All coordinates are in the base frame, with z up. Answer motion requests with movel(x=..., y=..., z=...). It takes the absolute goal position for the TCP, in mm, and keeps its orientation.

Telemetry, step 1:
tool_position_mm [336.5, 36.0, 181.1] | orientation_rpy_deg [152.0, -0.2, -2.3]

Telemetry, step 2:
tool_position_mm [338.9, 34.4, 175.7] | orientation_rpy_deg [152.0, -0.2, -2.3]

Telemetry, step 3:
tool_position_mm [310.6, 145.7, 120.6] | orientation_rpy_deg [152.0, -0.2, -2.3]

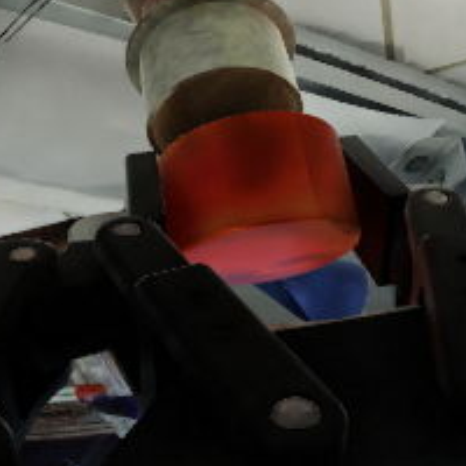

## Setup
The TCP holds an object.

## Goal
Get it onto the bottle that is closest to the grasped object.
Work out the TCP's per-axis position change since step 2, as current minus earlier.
[-28.3, 111.3, -55.1]
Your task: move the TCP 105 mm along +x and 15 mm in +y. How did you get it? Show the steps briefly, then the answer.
Now at [310.6, 145.7, 120.6]
Move by [105.0, 15.0, 0.0]
x: 310.6 + 105.0 = 415.6
y: 145.7 + 15.0 = 160.7
z: 120.6 + 0.0 = 120.6
Final answer: movel(x=415.6, y=160.7, z=120.6)
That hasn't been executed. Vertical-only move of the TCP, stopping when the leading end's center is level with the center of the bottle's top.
movel(x=310.6, y=145.7, z=111.9)
